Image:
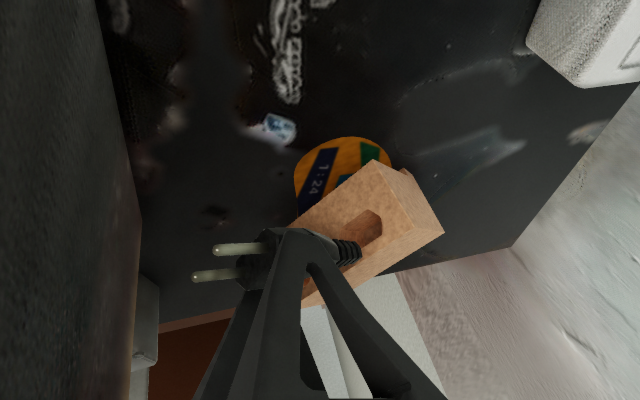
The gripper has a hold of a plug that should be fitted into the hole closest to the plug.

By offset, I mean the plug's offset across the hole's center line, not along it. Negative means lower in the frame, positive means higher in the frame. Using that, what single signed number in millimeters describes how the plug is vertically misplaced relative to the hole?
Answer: -10.5 mm

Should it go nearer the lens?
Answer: Yes

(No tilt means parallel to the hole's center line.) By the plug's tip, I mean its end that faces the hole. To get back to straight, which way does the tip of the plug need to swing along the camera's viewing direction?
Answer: Away from the camera

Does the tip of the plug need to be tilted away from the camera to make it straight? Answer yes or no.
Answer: yes

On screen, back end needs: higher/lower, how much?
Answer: Higher, 4°
